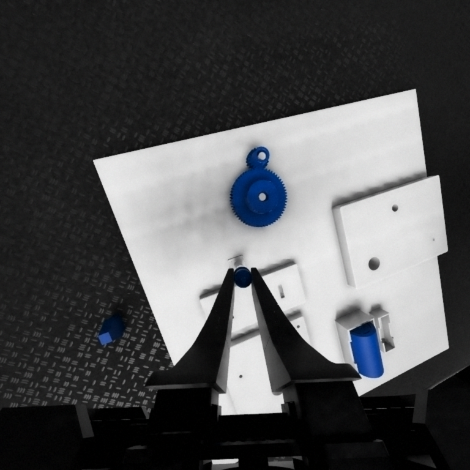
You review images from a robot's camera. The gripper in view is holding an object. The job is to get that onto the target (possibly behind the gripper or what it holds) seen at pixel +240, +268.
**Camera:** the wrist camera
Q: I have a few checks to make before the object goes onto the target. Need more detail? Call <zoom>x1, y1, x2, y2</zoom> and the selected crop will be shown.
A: <zoom>180, 220, 280, 320</zoom>
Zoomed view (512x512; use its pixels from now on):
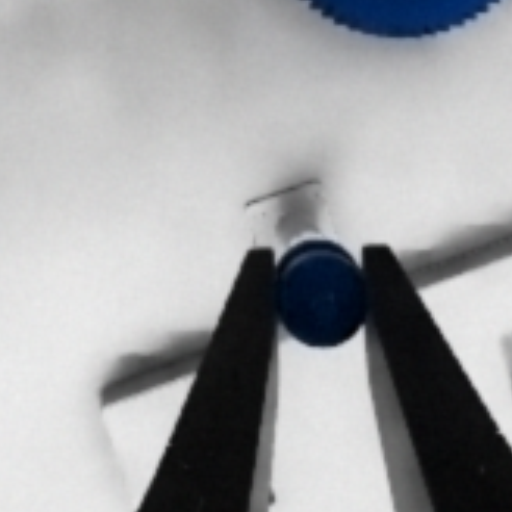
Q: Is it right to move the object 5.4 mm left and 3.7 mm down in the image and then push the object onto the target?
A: Not yet. That move goes the wrong way. Tilt the object's tail end 9° right and 8° down in the image, pivoting on its leading end. Shift the object 5.4 mm right and 3.7 mm down in the image. Then slide it straight on.
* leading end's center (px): [316, 283]
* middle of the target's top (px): [308, 249]
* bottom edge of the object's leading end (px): [317, 328]
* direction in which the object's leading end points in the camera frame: [-0.02, 0.06, 1.00]
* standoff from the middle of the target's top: 31.4 mm
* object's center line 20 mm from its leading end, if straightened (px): [348, 328]
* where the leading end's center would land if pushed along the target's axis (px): [282, 233]
